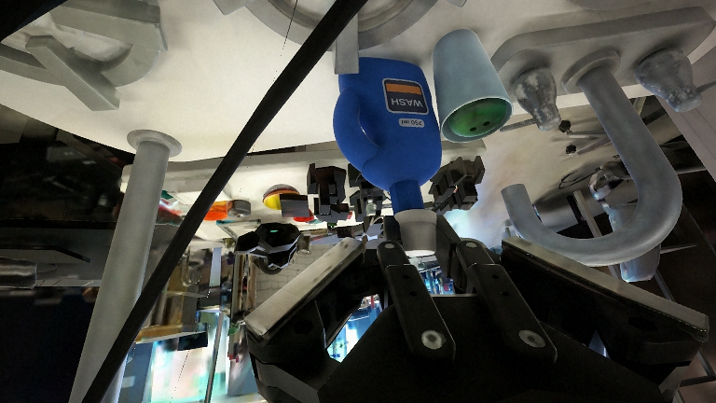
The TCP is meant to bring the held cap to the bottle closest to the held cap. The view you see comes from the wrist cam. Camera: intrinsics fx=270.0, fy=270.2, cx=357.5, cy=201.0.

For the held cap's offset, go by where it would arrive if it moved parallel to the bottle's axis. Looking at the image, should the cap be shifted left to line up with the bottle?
Yes
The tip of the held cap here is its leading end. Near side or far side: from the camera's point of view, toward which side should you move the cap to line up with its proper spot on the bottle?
Far side
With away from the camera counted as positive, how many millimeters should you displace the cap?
3.7 mm
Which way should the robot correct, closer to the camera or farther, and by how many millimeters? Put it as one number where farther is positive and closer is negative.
+3.7 mm
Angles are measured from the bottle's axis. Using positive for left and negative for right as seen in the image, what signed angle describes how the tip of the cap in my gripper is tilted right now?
-7°
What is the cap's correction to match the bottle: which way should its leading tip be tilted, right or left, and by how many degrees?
Left, 7 degrees
